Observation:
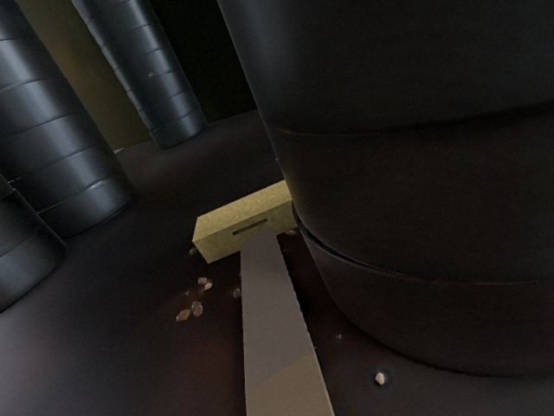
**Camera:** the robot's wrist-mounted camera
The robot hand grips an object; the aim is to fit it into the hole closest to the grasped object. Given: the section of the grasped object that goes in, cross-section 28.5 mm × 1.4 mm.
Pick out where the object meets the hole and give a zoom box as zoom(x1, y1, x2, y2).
zoom(150, 120, 360, 330)
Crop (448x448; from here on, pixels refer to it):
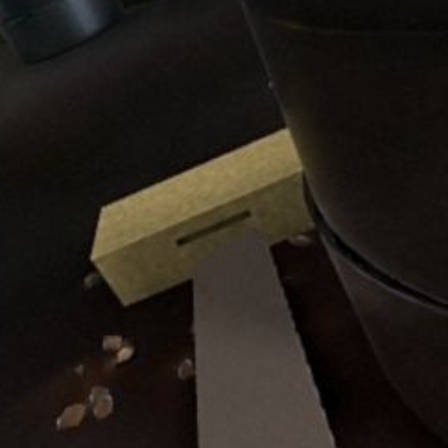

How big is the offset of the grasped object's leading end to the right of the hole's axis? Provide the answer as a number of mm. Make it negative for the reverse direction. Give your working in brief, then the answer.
Leading end at [226, 243], hole at [213, 228]
Gap along the axis ≈ 17.2 mm
Pushed straight in, it lands at [223, 218]
Its miss has a component of 10.8 px to the right
Scale that way ≈ 2.67 px/mm
Offset = 10.8 / 2.67 = 4.0 mm
Answer: 4.0

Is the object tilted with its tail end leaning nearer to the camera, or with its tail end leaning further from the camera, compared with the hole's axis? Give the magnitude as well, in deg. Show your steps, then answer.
If it were straight, the object would be seen about 34° from end-on
It's seen about 27° from end-on
Its tail end leans 34 - 27 = 7° nearer to the camera, so its leading end points further from the camera
Answer: Nearer, 7°

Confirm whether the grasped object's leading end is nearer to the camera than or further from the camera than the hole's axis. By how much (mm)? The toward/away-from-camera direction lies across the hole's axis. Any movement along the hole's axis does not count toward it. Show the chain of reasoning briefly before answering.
Leading end at [226, 243], hole at [213, 228]
Gap along the axis ≈ 17.2 mm
Pushed straight in, it lands at [223, 218]
Its miss has a component of 8.7 px nearer to the camera
Scale that way ≈ 2.26 px/mm
Offset = 8.7 / 2.26 = 3.8 mm
Answer: Nearer, 3.8 mm

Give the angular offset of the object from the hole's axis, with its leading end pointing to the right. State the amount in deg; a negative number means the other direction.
-1

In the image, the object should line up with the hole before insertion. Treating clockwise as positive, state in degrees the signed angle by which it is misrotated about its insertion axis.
-8°
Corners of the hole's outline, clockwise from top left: [175, 240], [248, 209], [252, 216], [179, 247]
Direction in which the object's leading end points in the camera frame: [-0.15, -0.36, 0.92]
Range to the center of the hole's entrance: 22.8 cm
